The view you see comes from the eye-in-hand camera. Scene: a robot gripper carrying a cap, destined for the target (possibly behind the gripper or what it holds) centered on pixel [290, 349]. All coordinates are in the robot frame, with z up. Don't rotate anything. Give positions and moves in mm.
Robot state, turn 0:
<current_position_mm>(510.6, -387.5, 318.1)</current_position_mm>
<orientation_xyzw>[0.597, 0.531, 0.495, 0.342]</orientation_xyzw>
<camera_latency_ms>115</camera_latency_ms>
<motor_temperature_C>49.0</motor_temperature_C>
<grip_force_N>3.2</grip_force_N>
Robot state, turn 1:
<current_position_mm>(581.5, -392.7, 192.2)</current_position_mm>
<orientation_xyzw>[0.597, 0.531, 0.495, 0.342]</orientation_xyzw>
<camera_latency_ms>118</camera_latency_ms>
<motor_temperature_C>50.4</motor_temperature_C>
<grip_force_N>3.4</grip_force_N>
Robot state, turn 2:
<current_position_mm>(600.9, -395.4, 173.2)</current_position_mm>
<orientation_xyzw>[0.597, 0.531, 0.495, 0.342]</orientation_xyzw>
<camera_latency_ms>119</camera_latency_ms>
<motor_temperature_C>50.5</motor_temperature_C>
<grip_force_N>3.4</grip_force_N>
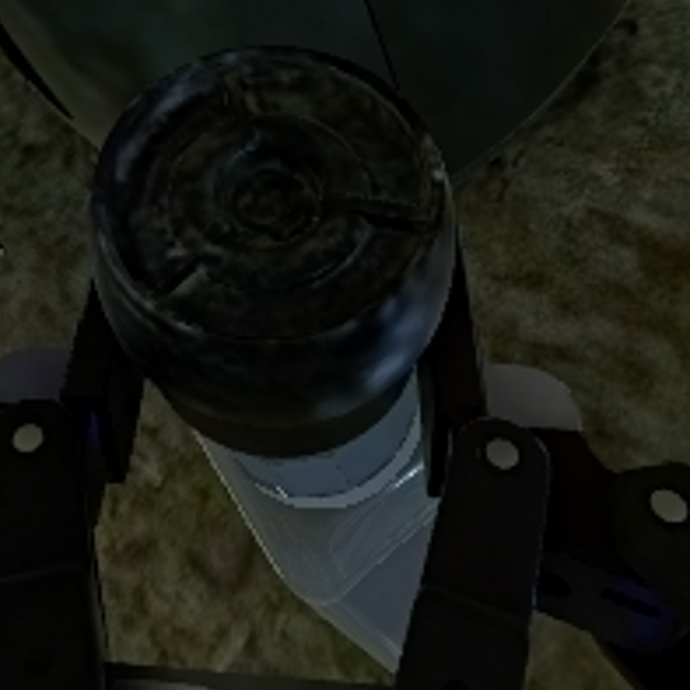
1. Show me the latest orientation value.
[0.597, 0.531, 0.495, 0.342]
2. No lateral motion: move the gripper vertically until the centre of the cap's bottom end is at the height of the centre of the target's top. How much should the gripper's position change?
(0.0, 0.0, -21.2)
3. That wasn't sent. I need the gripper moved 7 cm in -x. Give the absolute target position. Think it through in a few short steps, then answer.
Now at (600.9, -395.4, 173.2)
Move by (-70.0, 0.0, 0.0)
x: 600.9 - 70.0 = 530.9
y: -395.4 + 0.0 = -395.4
z: 173.2 + 0.0 = 173.2
=> (530.9, -395.4, 173.2)
